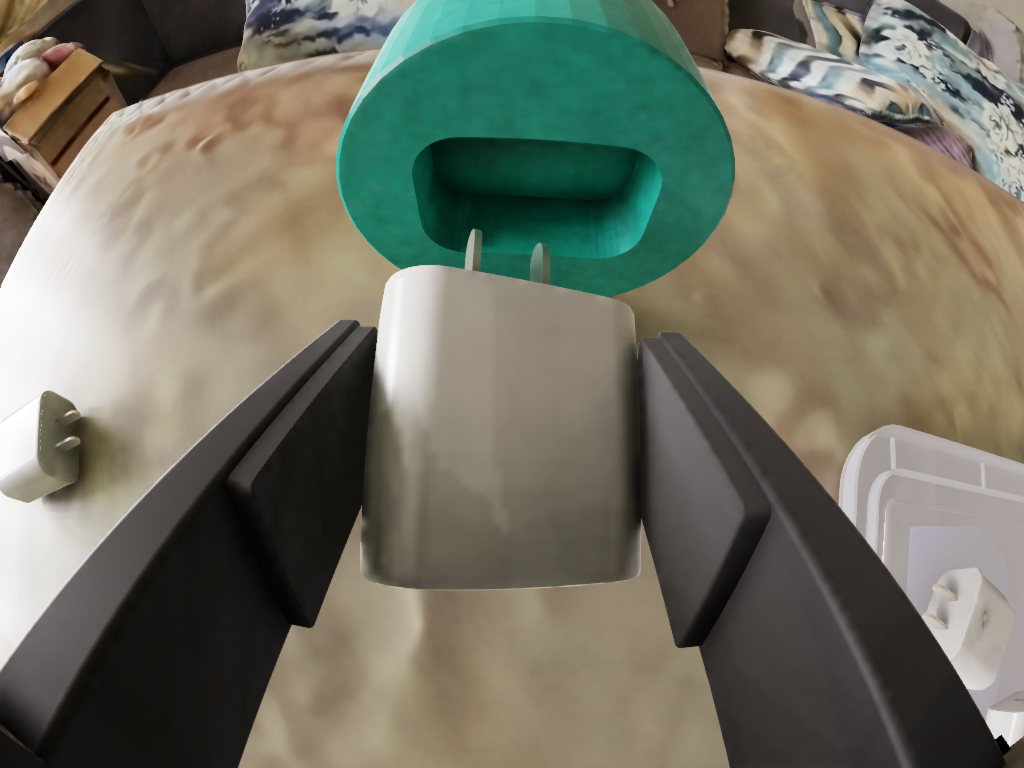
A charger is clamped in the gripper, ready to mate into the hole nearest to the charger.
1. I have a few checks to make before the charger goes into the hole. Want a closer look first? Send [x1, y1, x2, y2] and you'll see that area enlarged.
[170, 0, 800, 630]
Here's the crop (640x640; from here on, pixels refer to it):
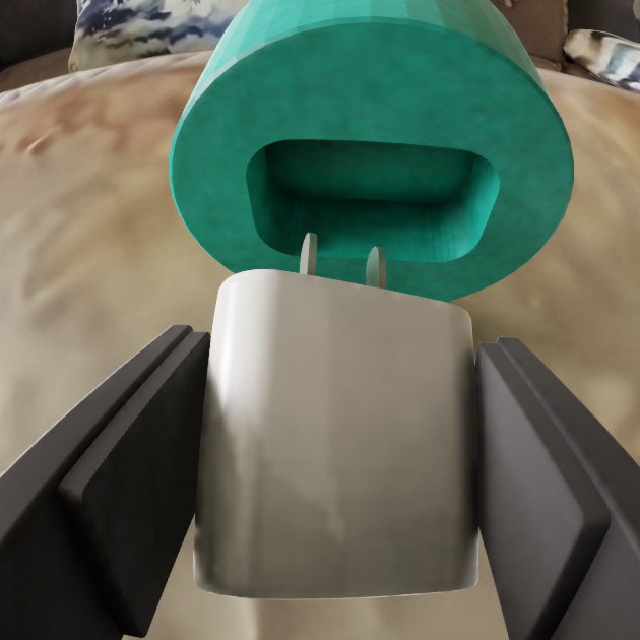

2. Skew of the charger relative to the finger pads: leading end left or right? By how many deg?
Left, 1°

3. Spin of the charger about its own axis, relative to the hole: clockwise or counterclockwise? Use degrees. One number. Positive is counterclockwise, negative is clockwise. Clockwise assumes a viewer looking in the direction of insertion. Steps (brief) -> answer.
Across its leading end, its midline runs from (306, 235) to (378, 250)
Matched to the hole, that would run from (304, 241) to (381, 243)
So it's rolled about 18° clockwise
So: -18

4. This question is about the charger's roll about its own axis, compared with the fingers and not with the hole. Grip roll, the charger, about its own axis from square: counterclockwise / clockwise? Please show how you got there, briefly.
Across its leading end, its midline runs from (306, 235) to (378, 250)
Square in the fingers, that would run from (304, 241) to (381, 243)
So it's rolled about 19° clockwise
So: Clockwise

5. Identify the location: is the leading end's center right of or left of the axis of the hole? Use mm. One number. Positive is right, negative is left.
-5.2

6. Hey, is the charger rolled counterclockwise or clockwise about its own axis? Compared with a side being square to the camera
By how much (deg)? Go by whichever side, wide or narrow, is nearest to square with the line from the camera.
Clockwise, 18°

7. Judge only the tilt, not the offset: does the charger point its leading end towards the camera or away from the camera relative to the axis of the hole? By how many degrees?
Towards, 6°

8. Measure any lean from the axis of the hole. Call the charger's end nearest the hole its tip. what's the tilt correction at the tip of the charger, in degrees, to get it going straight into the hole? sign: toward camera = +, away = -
-6°
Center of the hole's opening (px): (371, 207)
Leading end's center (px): (343, 242)
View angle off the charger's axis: 56°
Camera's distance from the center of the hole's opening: 9.3 cm
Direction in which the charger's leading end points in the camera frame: [0.03, -0.96, 0.26]
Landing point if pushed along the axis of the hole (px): (344, 206)
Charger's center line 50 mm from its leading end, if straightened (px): (331, 528)
